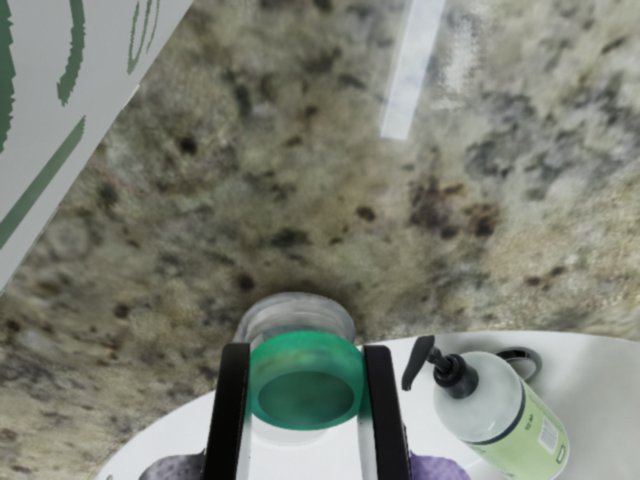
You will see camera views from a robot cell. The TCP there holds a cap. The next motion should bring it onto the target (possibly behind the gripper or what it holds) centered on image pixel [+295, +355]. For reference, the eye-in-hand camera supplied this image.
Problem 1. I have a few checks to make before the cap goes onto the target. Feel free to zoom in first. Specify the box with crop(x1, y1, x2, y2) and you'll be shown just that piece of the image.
crop(240, 230, 450, 440)
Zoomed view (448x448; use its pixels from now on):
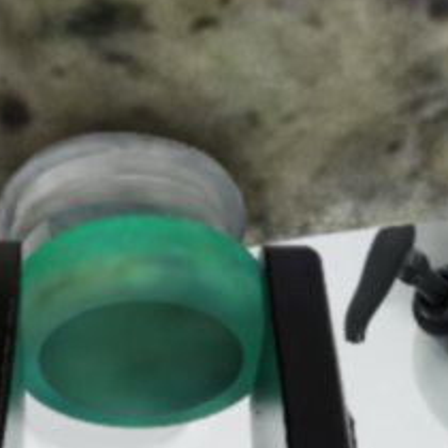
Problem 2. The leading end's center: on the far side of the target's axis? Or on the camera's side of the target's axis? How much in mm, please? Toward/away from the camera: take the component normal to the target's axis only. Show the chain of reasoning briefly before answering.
Leading end at x=141, y=295, target at x=119, y=268
Gap along the axis ≈ 2.6 mm
Pushed straight on, it lands at x=141, y=277
Its miss has a component of 9.1 px away from the camera
Scale that way ≈ 5.05 px/mm
Offset = 9.1 / 5.05 = 1.8 mm
Answer: Far side, 1.8 mm
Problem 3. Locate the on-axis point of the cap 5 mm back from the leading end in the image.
x=141, y=331
